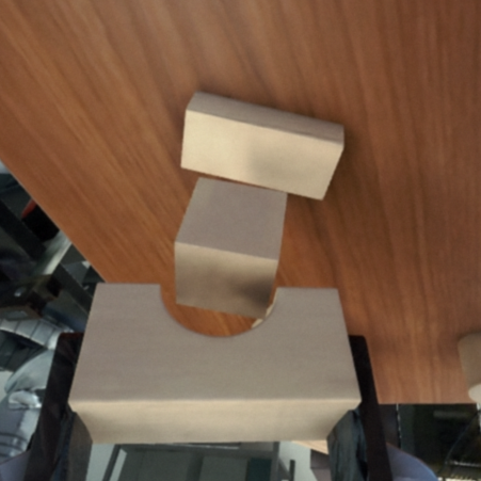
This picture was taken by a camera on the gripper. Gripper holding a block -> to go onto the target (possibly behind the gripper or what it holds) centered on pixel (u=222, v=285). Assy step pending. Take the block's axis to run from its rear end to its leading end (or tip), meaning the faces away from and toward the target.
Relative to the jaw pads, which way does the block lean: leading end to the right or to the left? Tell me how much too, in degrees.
0°
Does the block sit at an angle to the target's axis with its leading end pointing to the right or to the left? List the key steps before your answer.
Leading end at [217, 313]
20 mm back along its center line: [216, 386]
If it were straight, that would be at [201, 383]
The difference has a component of 16.0 px to the right
At about 4.11 px/mm, that's 16.0 / 4.11 = 3.9 mm
Its rear end leans asin(3.9 / 20) = 11° that way, so its leading end points to the left
Answer: Left
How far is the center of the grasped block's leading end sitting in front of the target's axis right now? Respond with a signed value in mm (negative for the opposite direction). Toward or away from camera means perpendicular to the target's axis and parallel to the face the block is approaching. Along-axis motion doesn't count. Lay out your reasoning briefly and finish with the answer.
Leading end at [217, 313], target at [222, 285]
Gap along the axis ≈ 9.6 mm
Pushed straight on, it lands at [224, 285]
Its miss has a component of 0.4 px toward the viewer
Scale that way ≈ 2.02 px/mm
Offset = 0.4 / 2.02 = 0.2 mm
Answer: 0.2
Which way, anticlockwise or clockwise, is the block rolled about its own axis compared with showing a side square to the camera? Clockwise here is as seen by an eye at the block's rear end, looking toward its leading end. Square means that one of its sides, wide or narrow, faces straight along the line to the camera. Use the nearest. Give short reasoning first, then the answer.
Across its leading end, its midline runs from [104, 311] to [325, 314]
Square to the camera, that would run from [105, 313] to [326, 312]
So it's rolled about 2° clockwise
Answer: Clockwise
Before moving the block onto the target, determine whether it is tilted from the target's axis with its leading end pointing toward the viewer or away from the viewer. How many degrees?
Toward, 2°
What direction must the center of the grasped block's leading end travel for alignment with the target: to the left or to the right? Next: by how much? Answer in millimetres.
Left, 0.5 mm
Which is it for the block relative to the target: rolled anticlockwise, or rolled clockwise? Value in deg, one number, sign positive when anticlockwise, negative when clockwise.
0
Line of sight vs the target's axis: 54°
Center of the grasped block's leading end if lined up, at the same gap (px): [215, 313]
